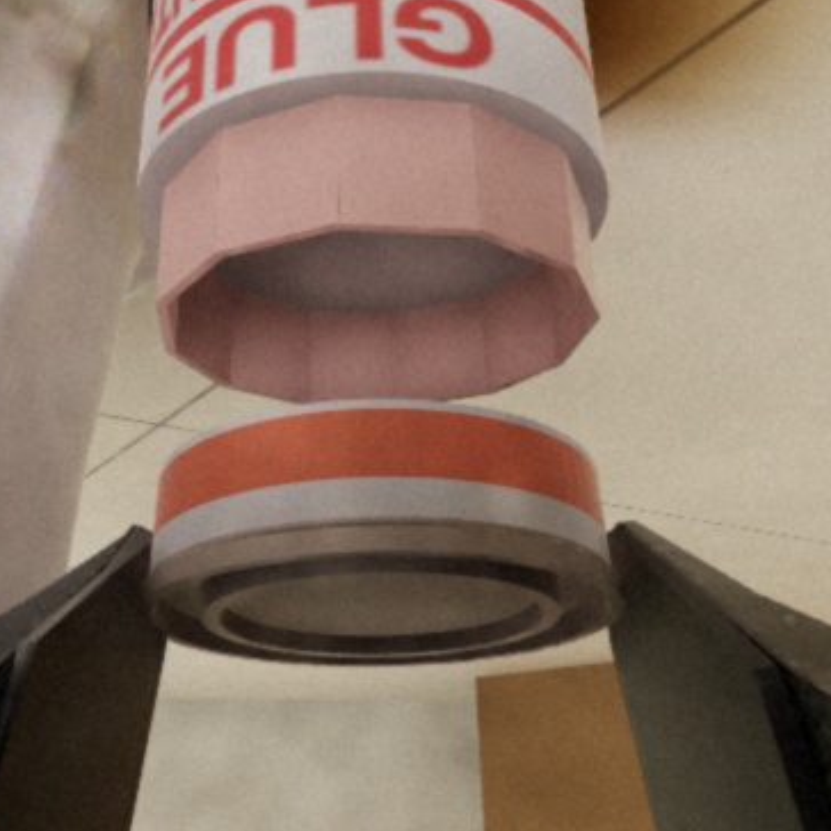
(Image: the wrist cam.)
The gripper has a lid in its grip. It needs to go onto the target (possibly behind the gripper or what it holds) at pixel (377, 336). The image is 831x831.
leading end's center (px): [379, 494]
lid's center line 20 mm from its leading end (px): [382, 621]
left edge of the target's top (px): [159, 341]
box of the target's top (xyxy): [155, 224, 596, 408]
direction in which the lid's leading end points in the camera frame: [-0.02, -0.88, 0.47]
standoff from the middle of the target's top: 16.5 mm
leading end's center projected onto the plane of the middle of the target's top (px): [377, 396]
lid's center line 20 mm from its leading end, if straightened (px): [382, 624]
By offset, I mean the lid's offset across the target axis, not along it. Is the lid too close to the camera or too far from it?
Too far
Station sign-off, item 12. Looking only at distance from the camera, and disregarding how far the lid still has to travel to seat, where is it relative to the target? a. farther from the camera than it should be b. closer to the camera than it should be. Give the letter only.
a
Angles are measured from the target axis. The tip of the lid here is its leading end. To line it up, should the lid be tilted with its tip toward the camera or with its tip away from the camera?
Tilt it 6° with its tip toward the camera.
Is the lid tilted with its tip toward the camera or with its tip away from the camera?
It's tilted 6° with its tip away from the camera.
